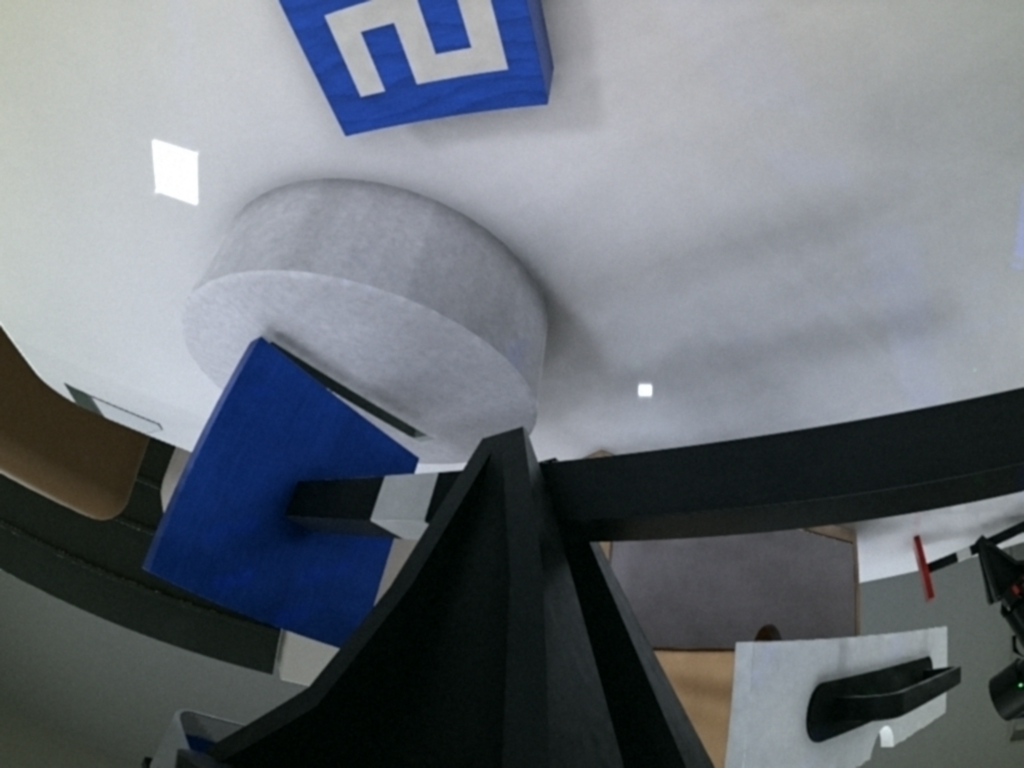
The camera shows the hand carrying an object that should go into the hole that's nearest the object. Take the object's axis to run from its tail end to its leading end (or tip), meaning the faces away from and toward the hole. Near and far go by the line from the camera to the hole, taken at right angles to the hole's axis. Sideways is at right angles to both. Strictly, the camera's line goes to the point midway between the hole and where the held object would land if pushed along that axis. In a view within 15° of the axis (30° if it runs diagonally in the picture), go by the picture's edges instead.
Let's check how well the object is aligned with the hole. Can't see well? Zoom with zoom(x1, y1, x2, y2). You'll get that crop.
zoom(130, 260, 590, 720)
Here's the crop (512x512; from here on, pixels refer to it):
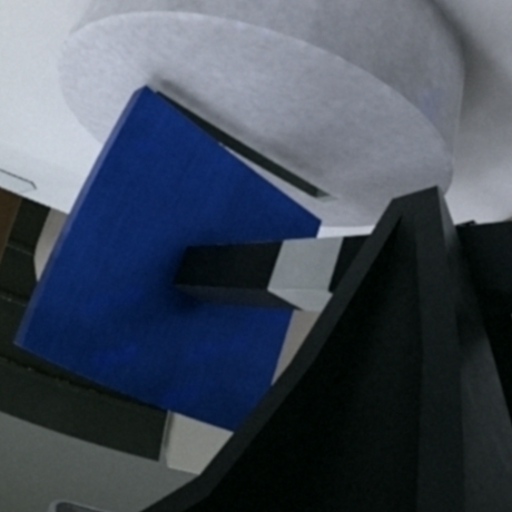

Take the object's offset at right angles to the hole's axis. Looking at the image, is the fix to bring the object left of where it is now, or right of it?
The fix is to bring it right.

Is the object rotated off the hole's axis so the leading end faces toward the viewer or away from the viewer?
Away

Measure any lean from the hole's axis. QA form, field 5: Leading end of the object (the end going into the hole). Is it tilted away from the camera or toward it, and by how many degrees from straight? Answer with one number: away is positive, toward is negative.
3°

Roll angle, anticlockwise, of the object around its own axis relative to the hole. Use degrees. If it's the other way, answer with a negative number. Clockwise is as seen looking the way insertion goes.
-1

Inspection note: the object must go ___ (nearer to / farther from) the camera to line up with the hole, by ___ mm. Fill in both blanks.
Farther from, 13.5 mm

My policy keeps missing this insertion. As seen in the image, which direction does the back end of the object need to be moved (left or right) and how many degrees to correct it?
Right, 6 degrees

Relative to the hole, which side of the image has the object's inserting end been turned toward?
Right

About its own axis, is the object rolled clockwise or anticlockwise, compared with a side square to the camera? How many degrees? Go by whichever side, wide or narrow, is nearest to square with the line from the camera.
Clockwise, 29°
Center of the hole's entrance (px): (244, 151)
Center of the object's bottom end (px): (234, 161)
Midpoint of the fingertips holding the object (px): (443, 208)
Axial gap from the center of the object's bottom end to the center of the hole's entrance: 10.2 mm
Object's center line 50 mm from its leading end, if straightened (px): (191, 320)
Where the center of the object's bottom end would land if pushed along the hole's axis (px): (243, 133)
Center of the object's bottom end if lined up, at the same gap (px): (236, 178)
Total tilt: 7°
